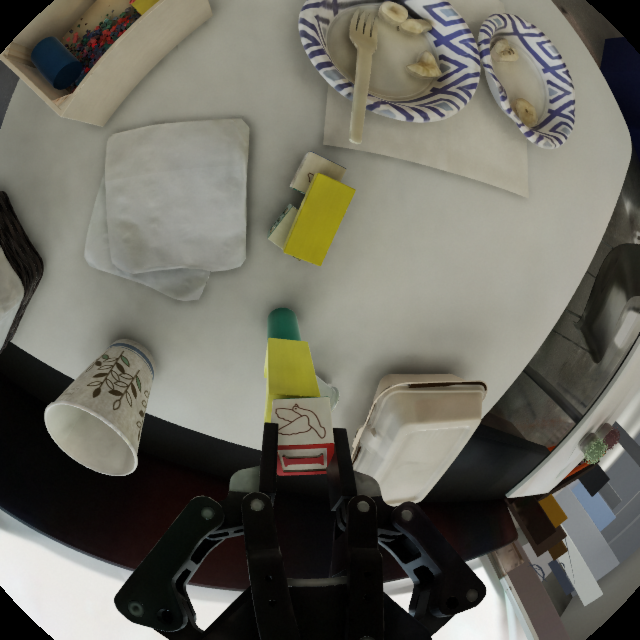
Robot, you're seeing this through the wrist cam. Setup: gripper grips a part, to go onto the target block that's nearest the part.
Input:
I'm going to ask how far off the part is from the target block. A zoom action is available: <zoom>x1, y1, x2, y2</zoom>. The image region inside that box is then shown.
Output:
<zoom>230, 350, 360, 480</zoom>
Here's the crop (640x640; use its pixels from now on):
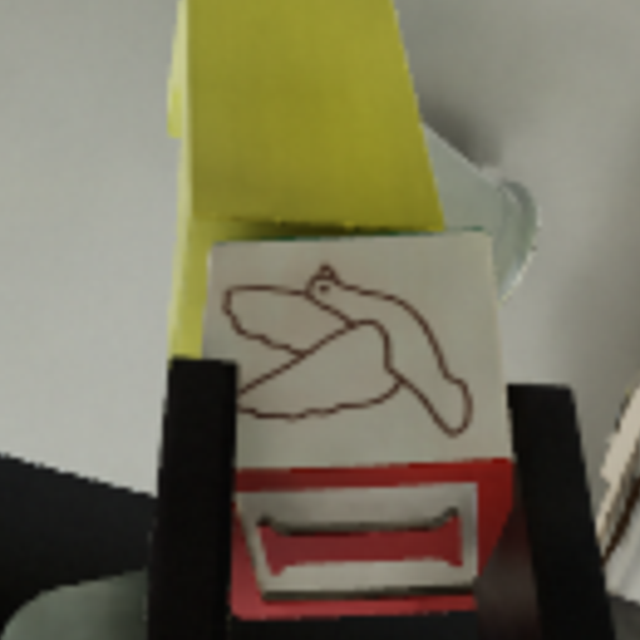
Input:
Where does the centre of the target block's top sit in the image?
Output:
[302, 316]
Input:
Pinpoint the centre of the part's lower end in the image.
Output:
[358, 323]
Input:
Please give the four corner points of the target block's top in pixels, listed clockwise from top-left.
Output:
[189, 215], [450, 231], [401, 401], [166, 391]
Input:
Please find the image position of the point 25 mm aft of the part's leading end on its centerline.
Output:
[361, 508]
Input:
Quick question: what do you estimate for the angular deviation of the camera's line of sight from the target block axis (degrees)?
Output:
46.0°
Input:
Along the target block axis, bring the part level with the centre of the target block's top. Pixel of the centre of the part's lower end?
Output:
[353, 292]
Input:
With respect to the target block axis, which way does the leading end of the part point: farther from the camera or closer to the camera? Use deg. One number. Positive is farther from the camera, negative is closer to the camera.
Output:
-3.9
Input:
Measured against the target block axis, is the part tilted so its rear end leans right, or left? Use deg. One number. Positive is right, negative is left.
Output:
-6.5
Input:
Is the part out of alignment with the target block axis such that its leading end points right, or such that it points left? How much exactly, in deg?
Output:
right, 6.5°
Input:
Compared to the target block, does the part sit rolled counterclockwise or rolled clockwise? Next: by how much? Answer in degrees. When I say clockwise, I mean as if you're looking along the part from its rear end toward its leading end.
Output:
counterclockwise, 14.2°
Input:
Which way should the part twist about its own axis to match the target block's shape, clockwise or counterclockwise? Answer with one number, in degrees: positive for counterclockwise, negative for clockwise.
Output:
-14.2
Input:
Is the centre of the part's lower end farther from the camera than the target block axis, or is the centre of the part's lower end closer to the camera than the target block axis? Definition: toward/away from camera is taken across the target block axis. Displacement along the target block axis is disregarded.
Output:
closer
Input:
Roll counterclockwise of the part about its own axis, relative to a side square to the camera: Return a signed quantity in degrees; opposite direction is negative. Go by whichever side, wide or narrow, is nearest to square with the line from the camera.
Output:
+3.7
